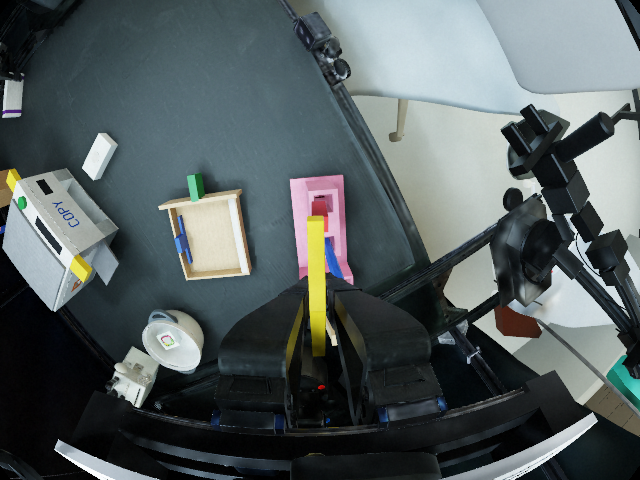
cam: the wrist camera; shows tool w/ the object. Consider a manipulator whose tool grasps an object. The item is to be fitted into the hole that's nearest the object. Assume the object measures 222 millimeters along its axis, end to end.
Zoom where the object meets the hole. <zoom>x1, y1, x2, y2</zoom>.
<zoom>280, 150, 380, 250</zoom>
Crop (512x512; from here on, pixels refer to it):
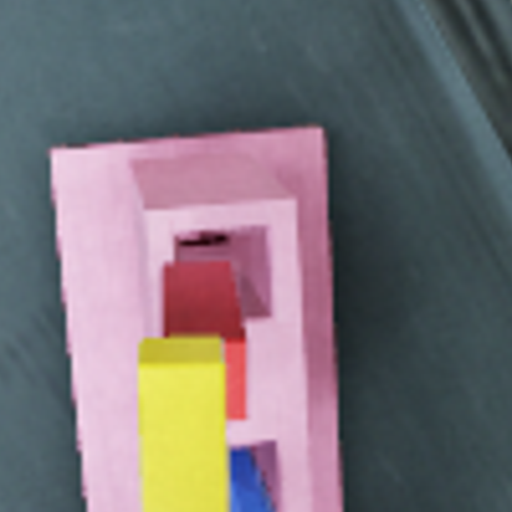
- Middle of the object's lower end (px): (196, 295)
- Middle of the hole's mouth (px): (225, 278)
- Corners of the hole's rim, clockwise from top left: (173, 235), (271, 226), (276, 320), (181, 329)
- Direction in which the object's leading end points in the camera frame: [-0.03, -0.37, 0.93]
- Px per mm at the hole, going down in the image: 4.3

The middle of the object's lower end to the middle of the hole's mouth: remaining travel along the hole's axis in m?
Can't tell exactly when looking along the axis: about 0.000 to 0.032 m. A look from the side would help.
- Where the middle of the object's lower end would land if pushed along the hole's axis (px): (190, 280)

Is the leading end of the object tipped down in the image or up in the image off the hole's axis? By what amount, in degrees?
1° up

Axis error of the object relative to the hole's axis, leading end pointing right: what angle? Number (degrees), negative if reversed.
+4

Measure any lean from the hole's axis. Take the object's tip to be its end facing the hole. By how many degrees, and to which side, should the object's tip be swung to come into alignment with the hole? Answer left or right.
4 degrees, left
